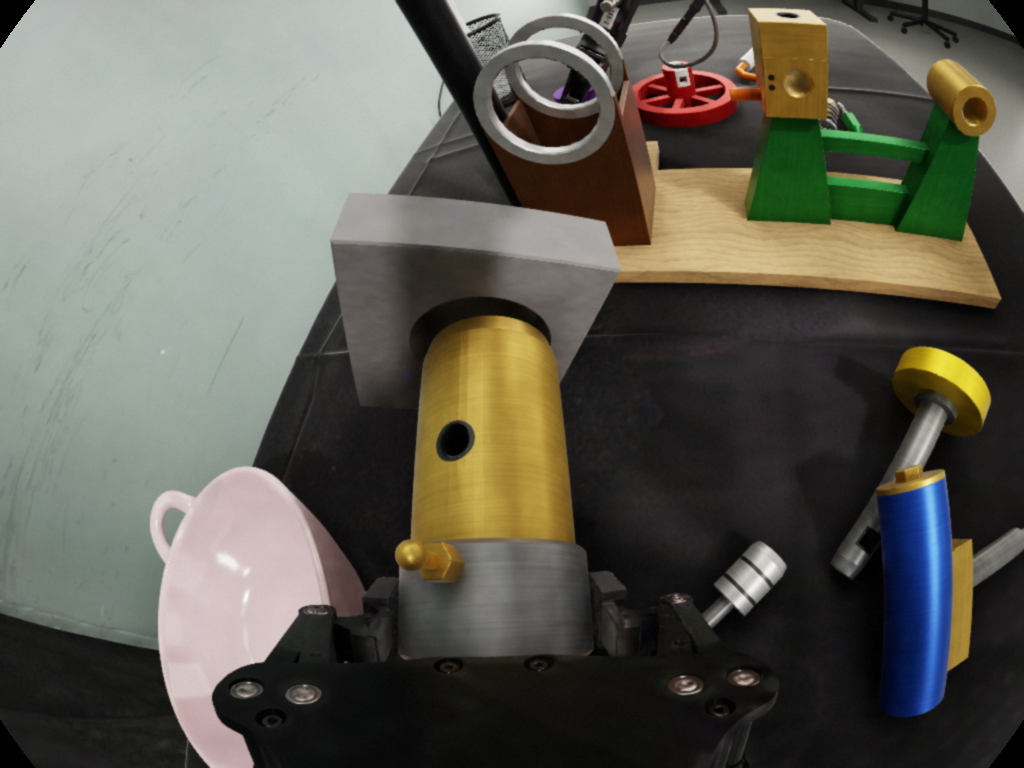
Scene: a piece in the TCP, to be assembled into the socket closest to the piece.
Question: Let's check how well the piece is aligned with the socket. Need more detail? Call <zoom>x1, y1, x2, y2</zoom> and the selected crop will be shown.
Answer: <zoom>190, 278, 680, 768</zoom>
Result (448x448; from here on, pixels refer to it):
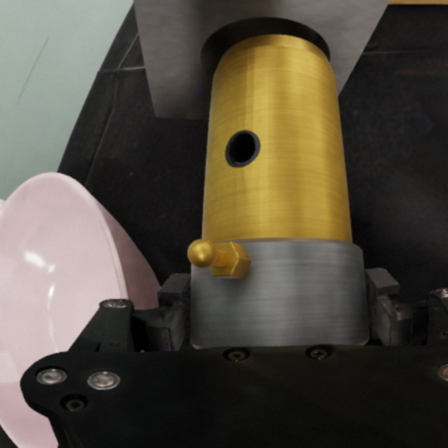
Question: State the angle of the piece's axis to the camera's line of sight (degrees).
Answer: 53 degrees
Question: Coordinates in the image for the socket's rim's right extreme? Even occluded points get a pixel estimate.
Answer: [329, 60]
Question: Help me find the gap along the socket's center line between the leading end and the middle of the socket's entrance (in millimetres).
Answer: 1.0 mm
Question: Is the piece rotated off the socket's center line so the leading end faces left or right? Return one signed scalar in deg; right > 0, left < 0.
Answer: 1
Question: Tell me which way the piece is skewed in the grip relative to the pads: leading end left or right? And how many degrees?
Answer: 0 degrees
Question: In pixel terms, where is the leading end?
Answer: [274, 70]
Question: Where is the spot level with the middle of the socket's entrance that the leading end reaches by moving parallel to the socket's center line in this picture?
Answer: [274, 68]
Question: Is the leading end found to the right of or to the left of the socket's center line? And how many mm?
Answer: Right, 3.6 mm
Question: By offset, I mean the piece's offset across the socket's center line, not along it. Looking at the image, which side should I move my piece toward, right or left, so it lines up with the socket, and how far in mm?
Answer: Left, 3.6 mm
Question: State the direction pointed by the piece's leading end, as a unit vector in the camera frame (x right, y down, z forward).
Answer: [-0.04, -0.84, 0.54]
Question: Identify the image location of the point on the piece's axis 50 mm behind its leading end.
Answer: [275, 185]
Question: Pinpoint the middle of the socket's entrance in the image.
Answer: [265, 61]
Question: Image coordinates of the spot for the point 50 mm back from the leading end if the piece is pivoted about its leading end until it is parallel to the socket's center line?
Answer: [277, 186]
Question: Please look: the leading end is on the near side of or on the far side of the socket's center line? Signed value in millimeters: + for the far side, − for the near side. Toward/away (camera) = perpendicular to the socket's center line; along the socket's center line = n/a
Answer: 5.1
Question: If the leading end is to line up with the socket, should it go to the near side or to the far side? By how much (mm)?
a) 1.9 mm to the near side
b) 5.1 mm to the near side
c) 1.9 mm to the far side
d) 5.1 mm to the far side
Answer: b
